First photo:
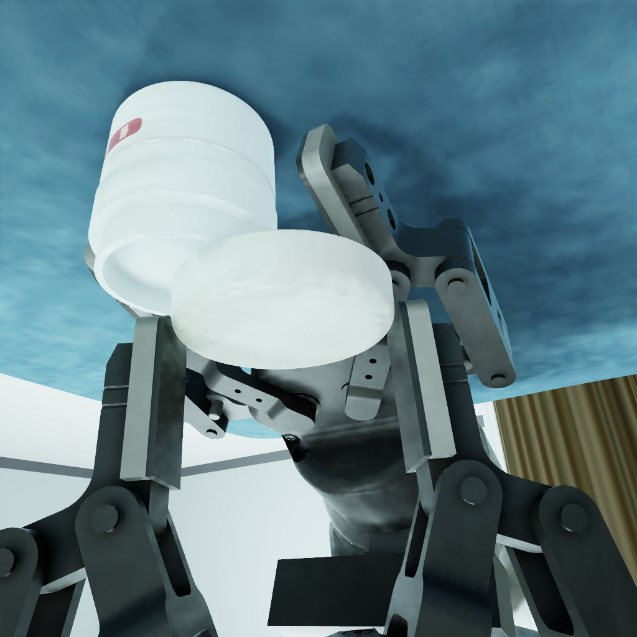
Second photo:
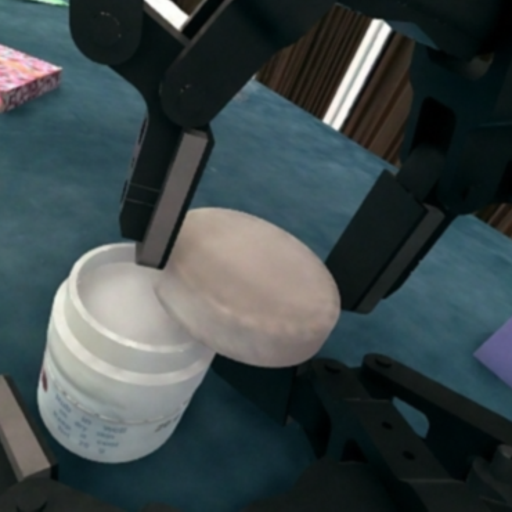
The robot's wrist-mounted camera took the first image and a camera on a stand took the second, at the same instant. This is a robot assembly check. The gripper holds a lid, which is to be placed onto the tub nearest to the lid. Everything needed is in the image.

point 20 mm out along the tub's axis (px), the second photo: (169, 233)

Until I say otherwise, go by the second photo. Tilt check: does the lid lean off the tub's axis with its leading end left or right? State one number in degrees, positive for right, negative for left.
-1.1

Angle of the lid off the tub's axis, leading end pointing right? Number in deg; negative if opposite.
-1.1
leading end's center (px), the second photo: (239, 290)
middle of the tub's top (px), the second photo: (149, 290)
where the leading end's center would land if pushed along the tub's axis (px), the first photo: (283, 275)
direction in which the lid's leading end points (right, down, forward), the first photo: [-0.06, -0.90, 0.42]
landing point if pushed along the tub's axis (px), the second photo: (233, 302)
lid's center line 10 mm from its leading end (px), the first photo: (285, 326)
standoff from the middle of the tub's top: 4.8 mm
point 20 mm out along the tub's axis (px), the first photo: (178, 352)
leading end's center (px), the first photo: (283, 291)

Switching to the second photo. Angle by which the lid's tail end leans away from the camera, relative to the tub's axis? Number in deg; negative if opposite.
-0.6

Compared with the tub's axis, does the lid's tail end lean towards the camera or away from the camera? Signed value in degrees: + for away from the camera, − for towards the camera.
-0.6
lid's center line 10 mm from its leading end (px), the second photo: (252, 265)

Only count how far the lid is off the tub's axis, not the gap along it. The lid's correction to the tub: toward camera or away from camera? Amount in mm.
Toward camera, 10.5 mm.

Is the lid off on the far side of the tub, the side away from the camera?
Yes
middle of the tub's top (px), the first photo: (184, 282)

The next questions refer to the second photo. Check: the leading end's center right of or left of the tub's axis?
right

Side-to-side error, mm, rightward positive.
24.0 mm
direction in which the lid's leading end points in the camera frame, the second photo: [-0.34, 0.79, 0.51]
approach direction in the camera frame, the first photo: [-0.05, -0.90, 0.44]

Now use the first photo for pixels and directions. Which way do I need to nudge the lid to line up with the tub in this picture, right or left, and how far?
Left, 25.6 mm

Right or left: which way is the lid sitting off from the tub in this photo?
right
